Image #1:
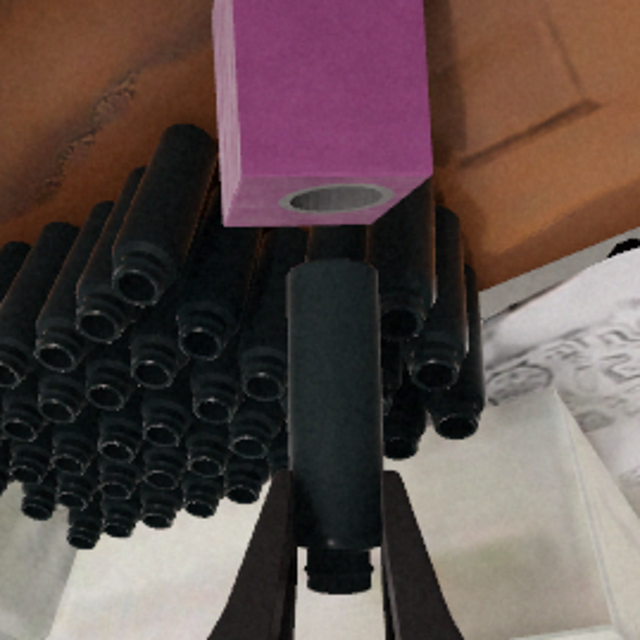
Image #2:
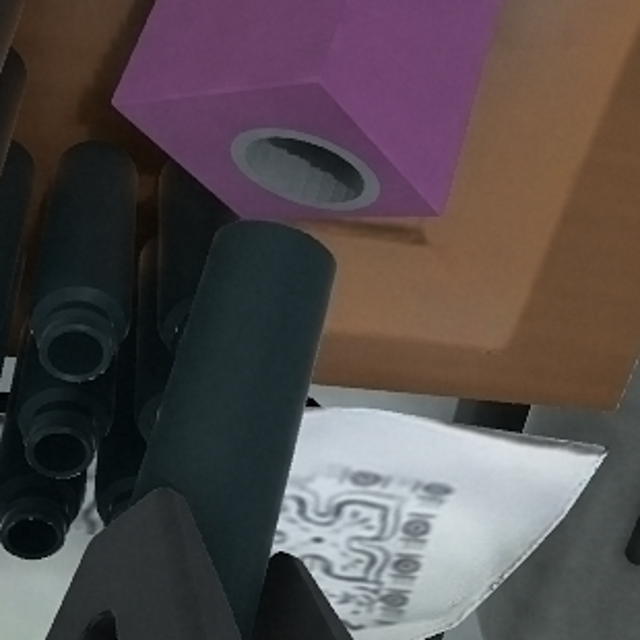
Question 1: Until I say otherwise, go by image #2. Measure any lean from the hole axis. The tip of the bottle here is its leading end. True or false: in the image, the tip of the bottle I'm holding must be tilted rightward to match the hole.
True

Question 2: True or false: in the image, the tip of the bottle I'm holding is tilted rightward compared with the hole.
False

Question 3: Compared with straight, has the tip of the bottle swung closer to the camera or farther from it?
farther

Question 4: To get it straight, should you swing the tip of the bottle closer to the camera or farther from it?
closer

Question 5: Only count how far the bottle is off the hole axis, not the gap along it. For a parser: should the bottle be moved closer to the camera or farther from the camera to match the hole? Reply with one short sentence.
It should be moved farther from the camera.
